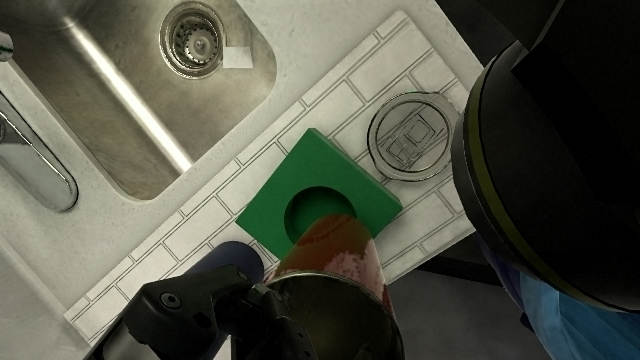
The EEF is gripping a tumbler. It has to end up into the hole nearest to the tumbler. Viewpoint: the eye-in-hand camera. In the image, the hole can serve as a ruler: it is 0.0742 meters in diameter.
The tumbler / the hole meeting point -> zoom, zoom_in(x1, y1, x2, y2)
zoom_in(220, 110, 470, 360)
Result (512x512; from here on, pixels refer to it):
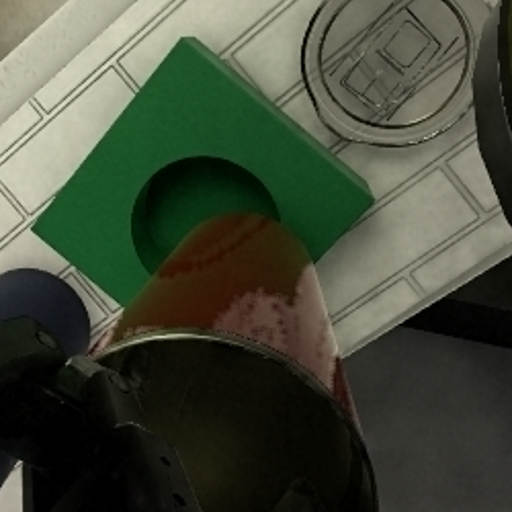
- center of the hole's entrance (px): (204, 230)
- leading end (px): (242, 281)
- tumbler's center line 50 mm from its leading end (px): (232, 329)
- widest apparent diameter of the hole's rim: 152 px
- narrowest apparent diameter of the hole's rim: 143 px
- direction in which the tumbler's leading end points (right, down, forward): [0.14, -0.15, 0.98]
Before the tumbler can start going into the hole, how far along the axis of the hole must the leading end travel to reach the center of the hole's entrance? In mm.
Hard to tell at this size: probably 0 to 15 mm. A closer look would help.
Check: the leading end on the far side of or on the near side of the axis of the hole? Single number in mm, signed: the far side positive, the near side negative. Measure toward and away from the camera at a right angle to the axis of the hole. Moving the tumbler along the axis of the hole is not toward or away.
15.6
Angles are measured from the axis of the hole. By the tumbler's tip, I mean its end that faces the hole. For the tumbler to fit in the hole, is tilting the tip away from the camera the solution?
No
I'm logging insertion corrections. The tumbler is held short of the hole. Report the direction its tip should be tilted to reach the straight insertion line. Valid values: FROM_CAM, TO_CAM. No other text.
TO_CAM
